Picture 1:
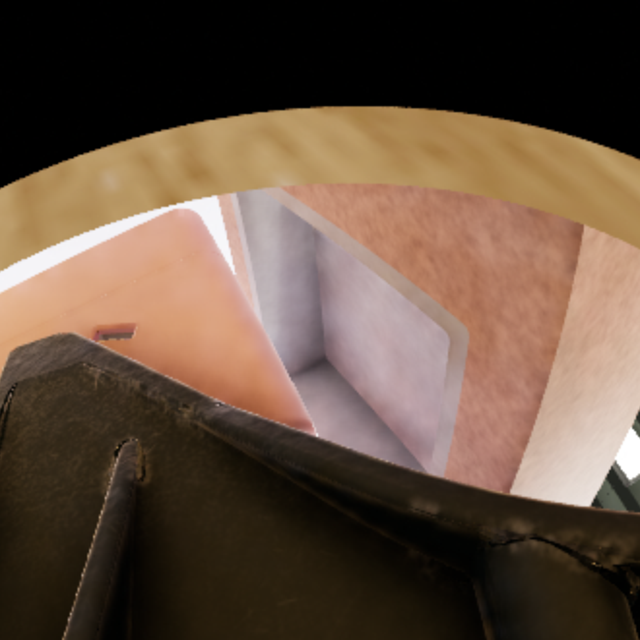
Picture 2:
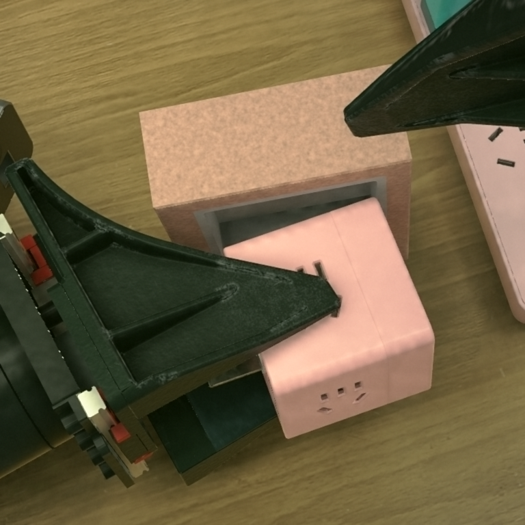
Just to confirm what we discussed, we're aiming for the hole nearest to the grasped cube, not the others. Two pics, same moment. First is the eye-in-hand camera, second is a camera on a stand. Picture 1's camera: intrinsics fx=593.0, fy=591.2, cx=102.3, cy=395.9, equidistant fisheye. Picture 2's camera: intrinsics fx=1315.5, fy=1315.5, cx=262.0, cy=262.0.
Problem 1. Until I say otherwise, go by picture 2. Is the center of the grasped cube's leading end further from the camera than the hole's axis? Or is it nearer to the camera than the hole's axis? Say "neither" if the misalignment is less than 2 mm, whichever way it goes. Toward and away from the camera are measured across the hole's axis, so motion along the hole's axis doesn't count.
neither

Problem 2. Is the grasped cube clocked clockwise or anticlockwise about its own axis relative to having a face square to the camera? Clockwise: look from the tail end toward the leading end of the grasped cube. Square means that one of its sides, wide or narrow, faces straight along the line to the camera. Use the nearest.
Clockwise

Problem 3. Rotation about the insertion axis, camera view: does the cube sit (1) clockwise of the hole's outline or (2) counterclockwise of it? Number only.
1

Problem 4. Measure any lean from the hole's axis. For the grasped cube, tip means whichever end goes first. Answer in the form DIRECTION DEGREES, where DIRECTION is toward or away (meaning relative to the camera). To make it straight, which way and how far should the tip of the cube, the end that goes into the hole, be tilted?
toward 8

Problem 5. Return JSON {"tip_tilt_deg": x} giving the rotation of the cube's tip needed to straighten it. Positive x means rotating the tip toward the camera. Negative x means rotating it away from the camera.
{"tip_tilt_deg": 8}

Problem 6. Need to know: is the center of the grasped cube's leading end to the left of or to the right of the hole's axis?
Right

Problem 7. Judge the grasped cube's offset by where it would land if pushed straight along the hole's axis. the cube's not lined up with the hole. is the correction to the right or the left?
to the left

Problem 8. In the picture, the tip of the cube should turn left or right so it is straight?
right

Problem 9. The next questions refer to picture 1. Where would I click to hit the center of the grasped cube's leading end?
(280, 390)

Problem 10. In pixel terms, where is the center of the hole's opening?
(331, 368)

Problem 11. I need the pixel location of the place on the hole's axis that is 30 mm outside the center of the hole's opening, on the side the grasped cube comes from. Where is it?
(196, 434)

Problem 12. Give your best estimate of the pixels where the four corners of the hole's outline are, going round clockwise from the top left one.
(230, 168), (450, 335), (408, 564), (273, 383)

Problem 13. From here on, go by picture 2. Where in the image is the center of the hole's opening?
(296, 224)

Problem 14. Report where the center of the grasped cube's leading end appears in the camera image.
(303, 251)

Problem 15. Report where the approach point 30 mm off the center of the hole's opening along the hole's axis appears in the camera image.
(309, 299)

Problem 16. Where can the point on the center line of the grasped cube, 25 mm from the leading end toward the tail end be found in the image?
(325, 309)

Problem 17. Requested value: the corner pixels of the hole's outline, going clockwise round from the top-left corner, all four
(203, 213), (376, 180), (378, 234), (225, 262)

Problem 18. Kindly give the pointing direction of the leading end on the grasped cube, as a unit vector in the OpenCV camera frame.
[-0.32, -0.85, 0.41]

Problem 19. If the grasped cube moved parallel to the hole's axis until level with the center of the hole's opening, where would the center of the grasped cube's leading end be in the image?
(298, 223)

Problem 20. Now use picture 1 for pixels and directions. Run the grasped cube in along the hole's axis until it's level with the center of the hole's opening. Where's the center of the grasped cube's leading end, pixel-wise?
(328, 366)
